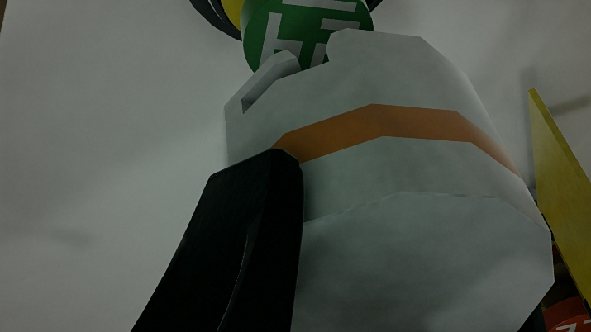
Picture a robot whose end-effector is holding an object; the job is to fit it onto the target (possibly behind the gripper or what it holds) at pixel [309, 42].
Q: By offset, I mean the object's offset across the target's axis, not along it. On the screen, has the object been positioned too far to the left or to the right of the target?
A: It has been positioned too far to the right.
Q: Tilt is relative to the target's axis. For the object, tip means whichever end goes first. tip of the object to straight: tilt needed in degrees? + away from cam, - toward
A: -3.4°
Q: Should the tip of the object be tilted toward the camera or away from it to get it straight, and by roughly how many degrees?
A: Toward the camera, 3.4°
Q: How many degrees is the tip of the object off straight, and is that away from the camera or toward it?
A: 3.4°, away from the camera
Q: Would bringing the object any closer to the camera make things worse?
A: No
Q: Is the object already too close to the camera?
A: No
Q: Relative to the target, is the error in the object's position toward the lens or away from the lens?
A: Away from the lens
